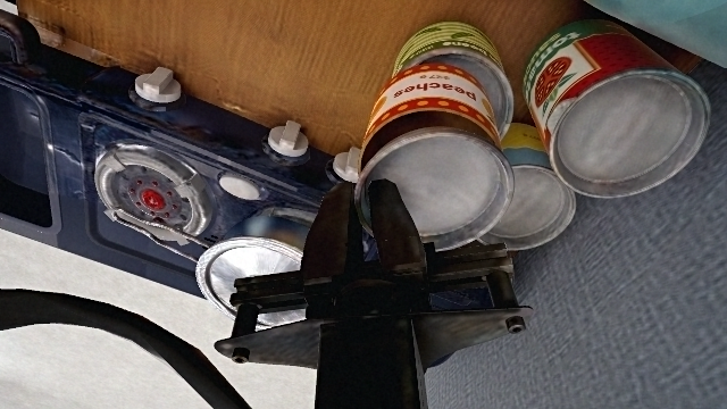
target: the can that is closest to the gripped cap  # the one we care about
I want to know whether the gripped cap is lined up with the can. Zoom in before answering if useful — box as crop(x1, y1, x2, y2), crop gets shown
crop(310, 70, 540, 300)
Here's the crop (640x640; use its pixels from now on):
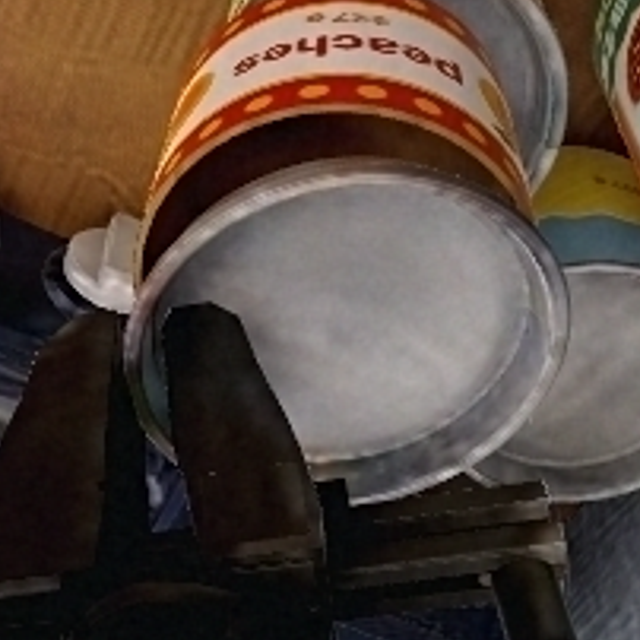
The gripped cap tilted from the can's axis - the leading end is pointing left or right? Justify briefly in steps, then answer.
Leading end at (336, 322)
10 mm back along its center line: (346, 365)
If it were straight, that would be at (335, 361)
The difference has a component of 11.2 px right
At about 6.8 px/mm, that's 11.2 / 6.8 = 1.6 mm
Its tail end leans asin(1.6 / 10) = 9° that way, so its leading end points left
Answer: left
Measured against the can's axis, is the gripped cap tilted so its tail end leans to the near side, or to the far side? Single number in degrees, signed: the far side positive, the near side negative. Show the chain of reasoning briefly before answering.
Leading end at (336, 322)
10 mm back along its center line: (346, 365)
If it were straight, that would be at (335, 361)
The difference has a component of 4.2 px to the far side
At about 5.36 px/mm, that's 4.2 / 5.36 = 0.8 mm
Its tail end leans asin(0.8 / 10) = 5° that way, so its leading end points to the near side
Answer: 5
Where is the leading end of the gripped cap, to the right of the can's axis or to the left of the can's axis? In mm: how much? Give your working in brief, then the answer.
Leading end at (336, 322), can at (332, 289)
Gap along the axis ≈ 9.1 mm
Pushed straight in, it lands at (336, 290)
Its miss has a component of 3.7 px right
Scale that way ≈ 6.26 px/mm
Offset = 3.7 / 6.26 = 0.6 mm
Answer: right, 0.6 mm
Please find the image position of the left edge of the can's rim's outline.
(139, 288)
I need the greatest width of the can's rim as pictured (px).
395 px
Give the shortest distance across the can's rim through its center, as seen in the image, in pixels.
324 px
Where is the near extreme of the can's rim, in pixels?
(336, 107)
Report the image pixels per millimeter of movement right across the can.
6.3
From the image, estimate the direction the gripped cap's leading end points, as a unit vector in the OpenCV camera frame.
[-0.04, -0.66, 0.75]
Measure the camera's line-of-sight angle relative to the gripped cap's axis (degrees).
41 degrees
